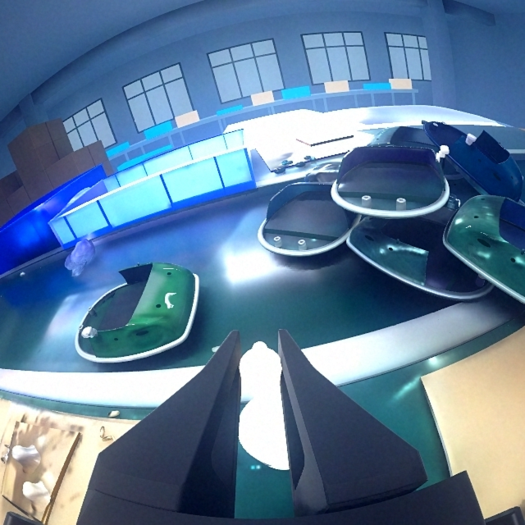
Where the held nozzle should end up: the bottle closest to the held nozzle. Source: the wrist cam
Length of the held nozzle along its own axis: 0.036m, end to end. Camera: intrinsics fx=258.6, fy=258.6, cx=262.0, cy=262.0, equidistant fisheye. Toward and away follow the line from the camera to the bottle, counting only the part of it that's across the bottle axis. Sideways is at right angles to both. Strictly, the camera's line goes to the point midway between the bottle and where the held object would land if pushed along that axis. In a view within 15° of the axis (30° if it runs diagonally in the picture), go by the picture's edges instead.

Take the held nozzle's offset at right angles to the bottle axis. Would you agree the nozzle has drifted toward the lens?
No

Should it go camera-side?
Yes.

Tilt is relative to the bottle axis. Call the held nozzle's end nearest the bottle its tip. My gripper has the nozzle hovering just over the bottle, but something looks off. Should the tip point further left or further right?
Further right.

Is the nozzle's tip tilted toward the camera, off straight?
No.

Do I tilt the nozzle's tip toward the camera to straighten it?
Yes.

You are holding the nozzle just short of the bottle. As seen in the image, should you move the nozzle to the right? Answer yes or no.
No

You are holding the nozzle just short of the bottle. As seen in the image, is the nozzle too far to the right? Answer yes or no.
Yes
